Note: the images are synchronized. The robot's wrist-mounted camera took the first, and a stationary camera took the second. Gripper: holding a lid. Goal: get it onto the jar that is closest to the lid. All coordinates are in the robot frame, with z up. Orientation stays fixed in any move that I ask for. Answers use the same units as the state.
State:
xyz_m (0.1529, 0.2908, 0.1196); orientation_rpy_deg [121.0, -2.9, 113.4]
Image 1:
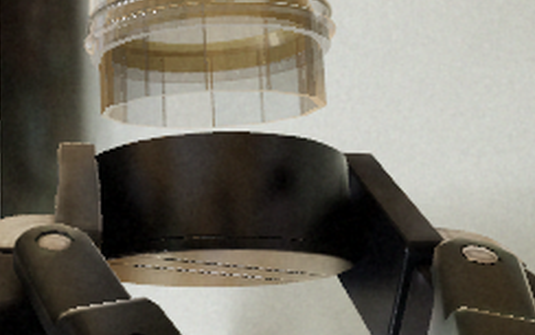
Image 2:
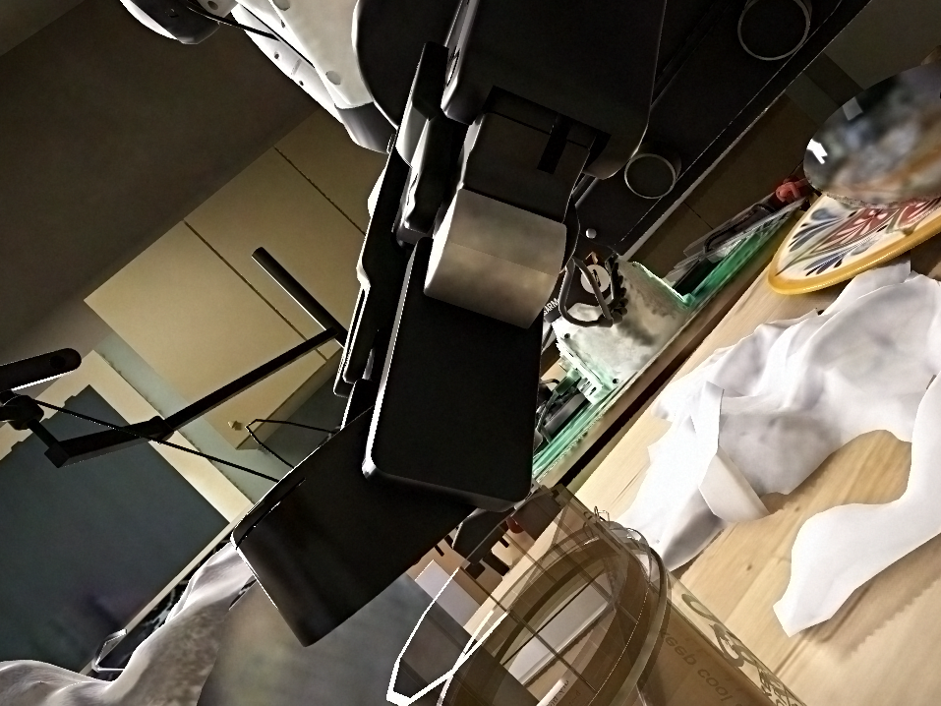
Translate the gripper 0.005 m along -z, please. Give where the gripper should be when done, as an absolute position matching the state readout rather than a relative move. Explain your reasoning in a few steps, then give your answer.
Now at (0.1529, 0.2908, 0.1196)
Move by (0.0000, 0.0000, -0.0050)
x: 0.1529 + 0.0000 = 0.1529
y: 0.2908 + 0.0000 = 0.2908
z: 0.1196 - 0.0050 = 0.1146
So: (0.1529, 0.2908, 0.1146)

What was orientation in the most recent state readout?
[121.0, -2.9, 113.4]
